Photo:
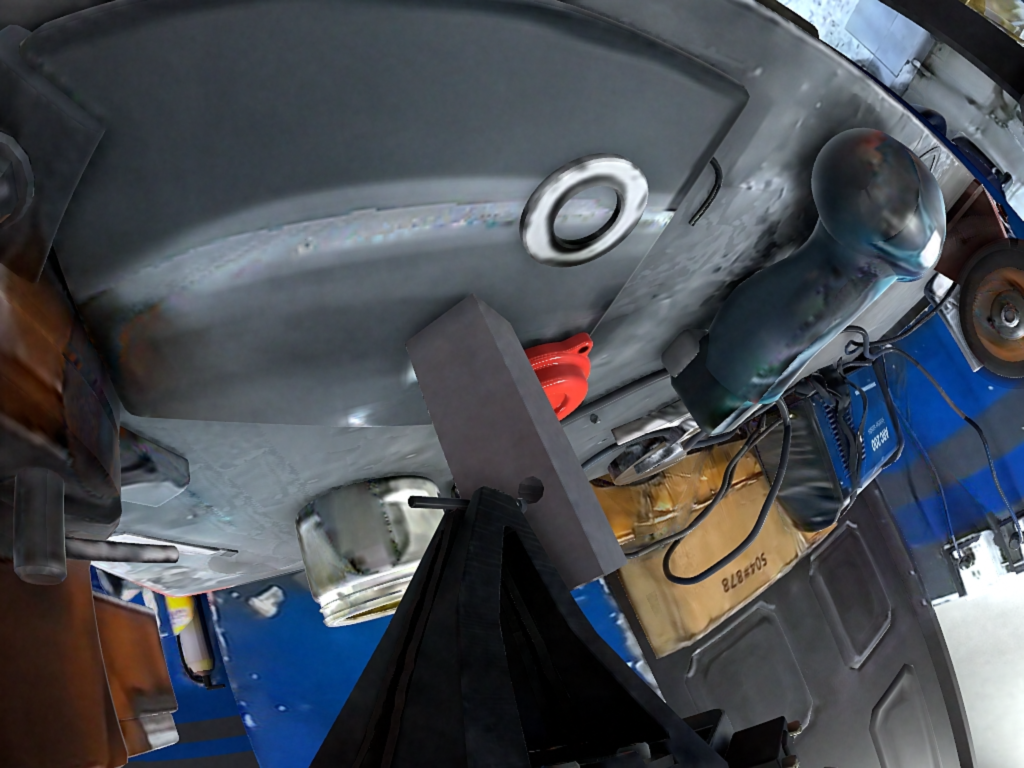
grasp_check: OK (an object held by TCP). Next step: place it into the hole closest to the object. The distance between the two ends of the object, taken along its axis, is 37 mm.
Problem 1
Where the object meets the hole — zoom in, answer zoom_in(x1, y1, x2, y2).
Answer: zoom_in(420, 420, 560, 560)
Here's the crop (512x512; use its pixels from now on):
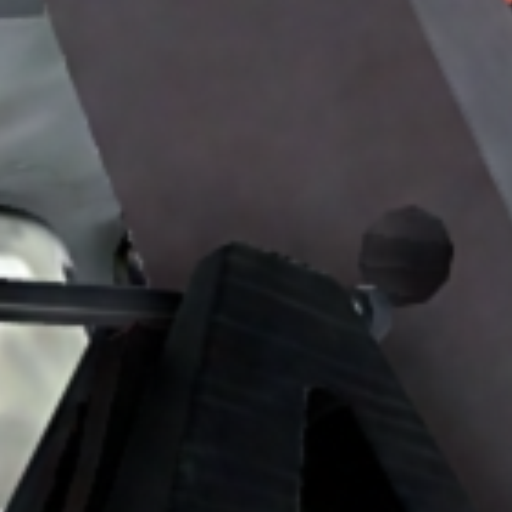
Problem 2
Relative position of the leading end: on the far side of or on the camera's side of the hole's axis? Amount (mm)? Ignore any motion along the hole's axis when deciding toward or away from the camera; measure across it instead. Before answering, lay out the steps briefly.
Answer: Leading end at [372, 315], hole at [405, 256]
Gap along the axis ≈ 2.4 mm
Pushed straight in, it lands at [385, 315]
Its miss has a component of 15.7 px away from the camera
Scale that way ≈ 12.59 px/mm
Offset = 15.7 / 12.59 = 1.2 mm
=> 1.2 mm to the far side
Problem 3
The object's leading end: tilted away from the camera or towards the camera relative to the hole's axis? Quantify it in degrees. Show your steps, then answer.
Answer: If it were straight, the object would be seen about 25° from end-on
It's seen about 37° from end-on
Its rear end leans 37 - 25 = 12° away from the camera, so its leading end points towards the camera
=> 12 degrees towards
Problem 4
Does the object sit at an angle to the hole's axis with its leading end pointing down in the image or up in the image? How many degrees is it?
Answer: 1 degree up
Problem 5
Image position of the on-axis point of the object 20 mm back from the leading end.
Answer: [177, 309]
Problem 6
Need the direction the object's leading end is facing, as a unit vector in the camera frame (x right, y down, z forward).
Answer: [0.62, 0.22, 0.75]
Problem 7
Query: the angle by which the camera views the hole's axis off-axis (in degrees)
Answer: 24
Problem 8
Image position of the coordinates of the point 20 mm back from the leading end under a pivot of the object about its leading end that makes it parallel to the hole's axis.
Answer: [232, 310]
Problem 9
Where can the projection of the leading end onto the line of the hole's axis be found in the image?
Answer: [392, 254]
